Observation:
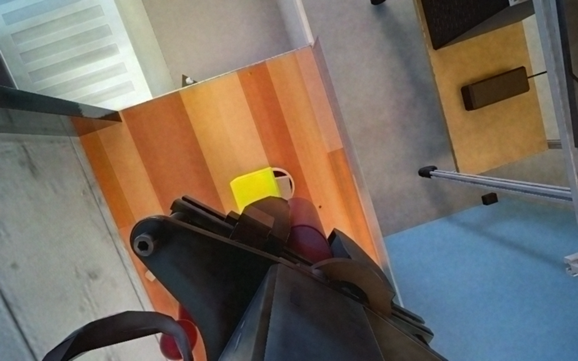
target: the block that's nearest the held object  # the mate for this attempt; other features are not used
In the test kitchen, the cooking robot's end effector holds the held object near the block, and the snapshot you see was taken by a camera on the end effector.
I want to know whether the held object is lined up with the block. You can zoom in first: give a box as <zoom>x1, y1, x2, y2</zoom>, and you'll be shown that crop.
<zoom>200, 140, 400, 340</zoom>
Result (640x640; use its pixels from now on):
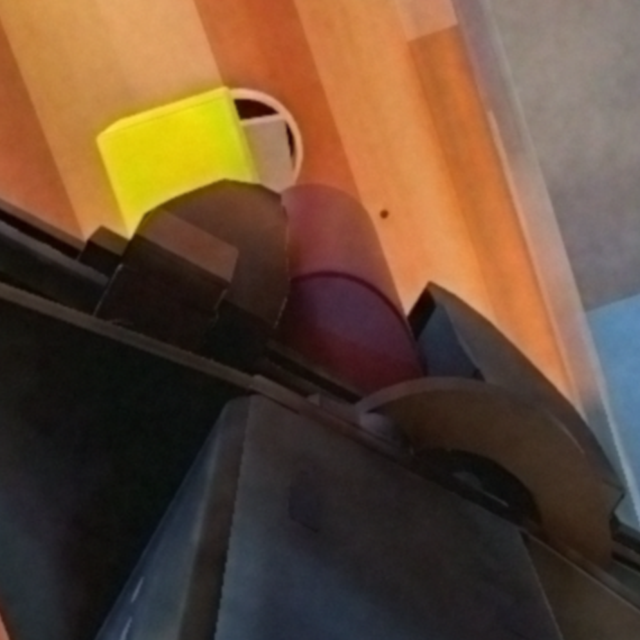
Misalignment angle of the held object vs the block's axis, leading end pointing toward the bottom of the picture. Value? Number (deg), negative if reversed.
-0.8
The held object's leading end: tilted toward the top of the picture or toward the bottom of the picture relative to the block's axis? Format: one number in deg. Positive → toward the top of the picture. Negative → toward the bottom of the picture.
0.8
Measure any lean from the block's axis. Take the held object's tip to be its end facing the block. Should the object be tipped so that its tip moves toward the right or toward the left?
Its tip should move toward the left.
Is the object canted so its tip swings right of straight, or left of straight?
Right
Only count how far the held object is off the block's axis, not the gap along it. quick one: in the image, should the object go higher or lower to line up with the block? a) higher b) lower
b
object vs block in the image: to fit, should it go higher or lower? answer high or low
low
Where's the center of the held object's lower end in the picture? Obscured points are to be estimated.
(312, 245)
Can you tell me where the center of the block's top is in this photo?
(205, 249)
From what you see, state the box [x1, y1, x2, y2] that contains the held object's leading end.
[248, 181, 377, 307]
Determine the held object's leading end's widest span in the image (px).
129 px
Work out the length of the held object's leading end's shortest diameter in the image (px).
125 px
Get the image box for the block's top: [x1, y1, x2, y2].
[92, 93, 312, 399]
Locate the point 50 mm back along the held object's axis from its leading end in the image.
(317, 333)
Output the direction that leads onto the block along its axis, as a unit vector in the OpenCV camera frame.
[-0.05, -0.12, 0.99]
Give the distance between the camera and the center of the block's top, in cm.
18.2 cm
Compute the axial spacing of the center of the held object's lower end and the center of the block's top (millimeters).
2.9 mm
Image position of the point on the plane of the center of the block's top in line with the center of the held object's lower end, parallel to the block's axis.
(311, 241)
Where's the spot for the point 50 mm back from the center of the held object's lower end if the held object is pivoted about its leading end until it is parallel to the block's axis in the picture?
(340, 329)
